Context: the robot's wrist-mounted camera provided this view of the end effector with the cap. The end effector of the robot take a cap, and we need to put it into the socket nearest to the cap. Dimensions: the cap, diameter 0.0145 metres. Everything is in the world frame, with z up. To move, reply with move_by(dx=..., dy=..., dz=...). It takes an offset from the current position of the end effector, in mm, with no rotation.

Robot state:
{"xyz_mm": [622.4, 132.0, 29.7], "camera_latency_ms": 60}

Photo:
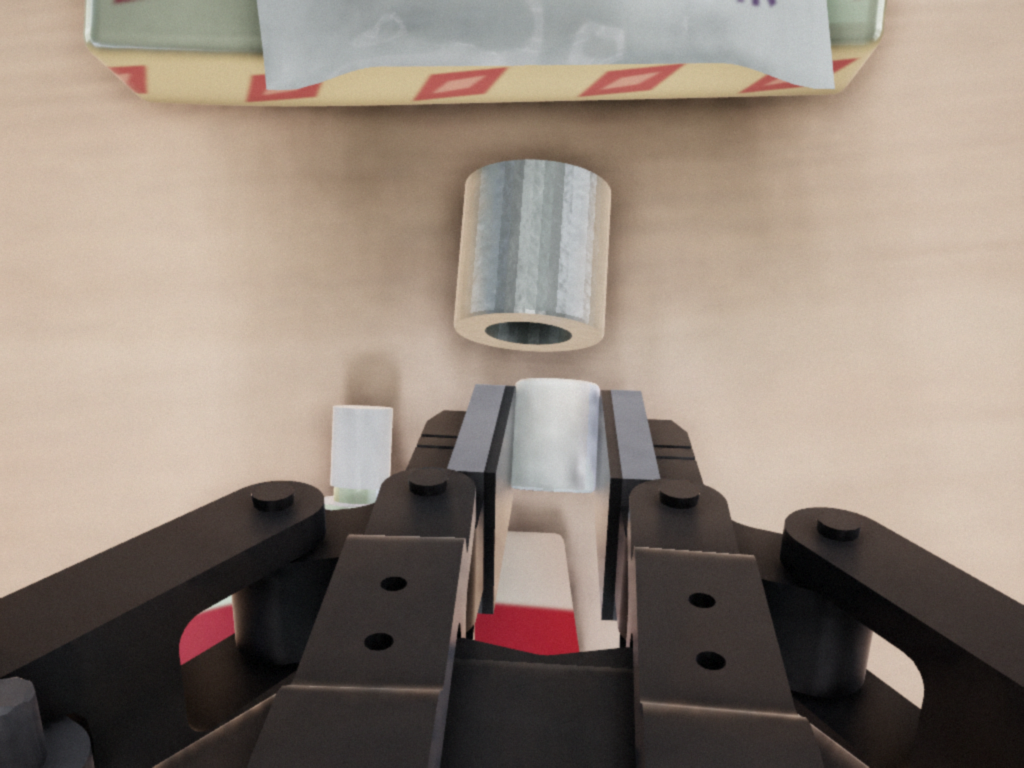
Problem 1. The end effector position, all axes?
[622.4, 132.0, 29.7]
